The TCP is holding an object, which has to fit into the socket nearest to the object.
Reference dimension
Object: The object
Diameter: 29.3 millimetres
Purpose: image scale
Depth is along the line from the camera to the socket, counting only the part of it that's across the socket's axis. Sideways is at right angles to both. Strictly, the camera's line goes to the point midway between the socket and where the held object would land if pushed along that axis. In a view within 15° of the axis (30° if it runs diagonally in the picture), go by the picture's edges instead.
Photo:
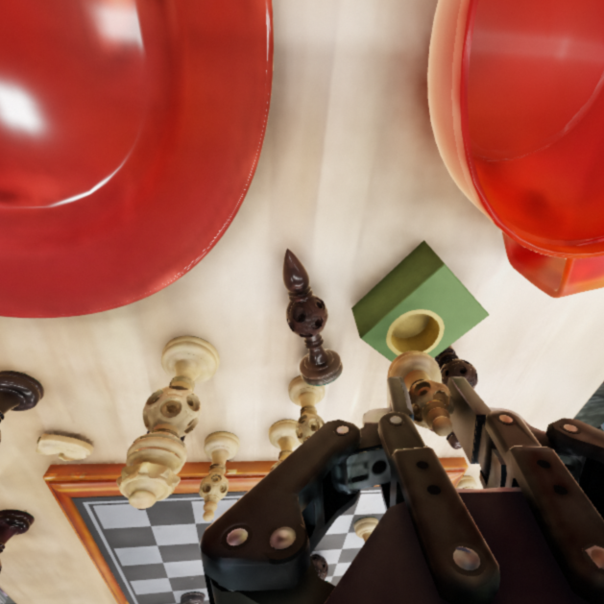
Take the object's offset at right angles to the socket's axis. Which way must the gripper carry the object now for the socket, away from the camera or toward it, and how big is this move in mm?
Toward the camera, 2.3 mm.
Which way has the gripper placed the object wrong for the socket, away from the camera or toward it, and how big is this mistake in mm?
Away from the camera, 2.3 mm.
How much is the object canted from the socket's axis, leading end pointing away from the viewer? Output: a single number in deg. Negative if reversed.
+25
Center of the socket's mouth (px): x=415, y=334
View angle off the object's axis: 21 degrees
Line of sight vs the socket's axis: 40 degrees
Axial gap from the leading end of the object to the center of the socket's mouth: 28.6 mm
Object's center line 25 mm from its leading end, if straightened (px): x=427, y=408
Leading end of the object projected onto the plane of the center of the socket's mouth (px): x=400, y=344
